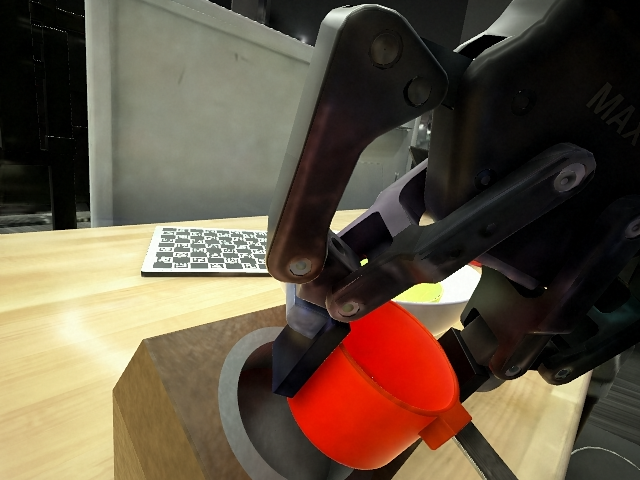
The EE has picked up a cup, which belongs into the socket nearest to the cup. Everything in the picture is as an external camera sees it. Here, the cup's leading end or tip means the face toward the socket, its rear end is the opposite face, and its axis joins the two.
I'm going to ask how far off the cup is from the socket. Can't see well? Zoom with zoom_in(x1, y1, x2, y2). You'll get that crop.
zoom_in(170, 180, 470, 480)
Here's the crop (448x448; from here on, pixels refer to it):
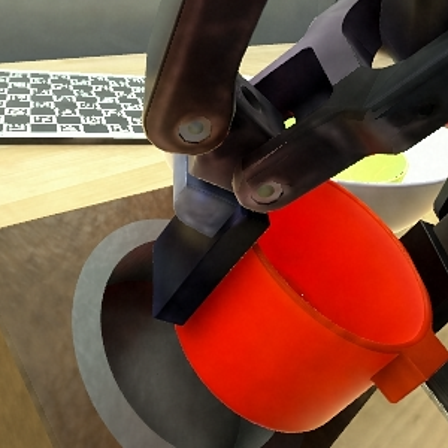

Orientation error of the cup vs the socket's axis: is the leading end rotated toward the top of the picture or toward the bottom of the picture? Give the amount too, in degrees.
down, 5°

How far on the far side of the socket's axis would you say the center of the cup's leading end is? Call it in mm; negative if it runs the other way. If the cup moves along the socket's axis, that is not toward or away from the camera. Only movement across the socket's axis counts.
12.0

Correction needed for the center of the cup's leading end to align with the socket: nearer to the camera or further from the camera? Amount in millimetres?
nearer, 12.0 mm

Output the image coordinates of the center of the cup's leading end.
(255, 331)

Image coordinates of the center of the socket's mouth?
(201, 334)

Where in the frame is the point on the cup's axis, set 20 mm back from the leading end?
(299, 283)

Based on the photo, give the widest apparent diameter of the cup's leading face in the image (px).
208 px

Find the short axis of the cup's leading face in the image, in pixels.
134 px

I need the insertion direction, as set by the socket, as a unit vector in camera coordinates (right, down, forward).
[-0.56, 0.70, 0.45]

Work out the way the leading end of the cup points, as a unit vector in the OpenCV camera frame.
[-0.50, 0.76, 0.41]

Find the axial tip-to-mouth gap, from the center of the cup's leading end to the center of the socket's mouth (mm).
3.6 mm

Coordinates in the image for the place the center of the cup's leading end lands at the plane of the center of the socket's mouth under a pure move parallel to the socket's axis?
(247, 338)
